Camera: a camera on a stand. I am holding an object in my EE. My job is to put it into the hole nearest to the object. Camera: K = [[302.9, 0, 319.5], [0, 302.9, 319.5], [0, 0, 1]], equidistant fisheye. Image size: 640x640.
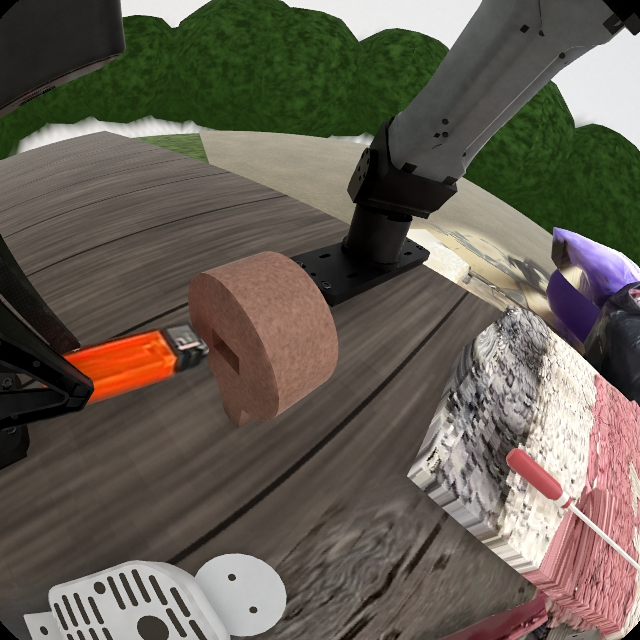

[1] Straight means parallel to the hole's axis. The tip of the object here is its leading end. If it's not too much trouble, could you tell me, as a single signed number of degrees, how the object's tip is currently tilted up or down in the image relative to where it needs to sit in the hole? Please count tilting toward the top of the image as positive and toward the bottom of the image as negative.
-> -8.8°
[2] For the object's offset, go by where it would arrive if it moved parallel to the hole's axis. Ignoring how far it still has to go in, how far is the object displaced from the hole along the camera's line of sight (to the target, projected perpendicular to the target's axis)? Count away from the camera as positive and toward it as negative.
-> +13.3 mm
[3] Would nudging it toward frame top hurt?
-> Yes
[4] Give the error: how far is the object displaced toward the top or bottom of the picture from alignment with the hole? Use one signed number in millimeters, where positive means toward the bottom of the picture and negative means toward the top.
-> -9.8 mm
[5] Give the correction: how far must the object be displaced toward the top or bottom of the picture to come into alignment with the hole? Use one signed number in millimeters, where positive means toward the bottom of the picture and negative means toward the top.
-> +9.8 mm
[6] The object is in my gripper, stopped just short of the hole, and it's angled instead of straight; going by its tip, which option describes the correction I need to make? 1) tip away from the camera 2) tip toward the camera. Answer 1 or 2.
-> 2
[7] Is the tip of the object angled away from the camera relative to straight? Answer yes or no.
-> yes
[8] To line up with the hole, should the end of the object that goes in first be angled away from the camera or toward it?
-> toward
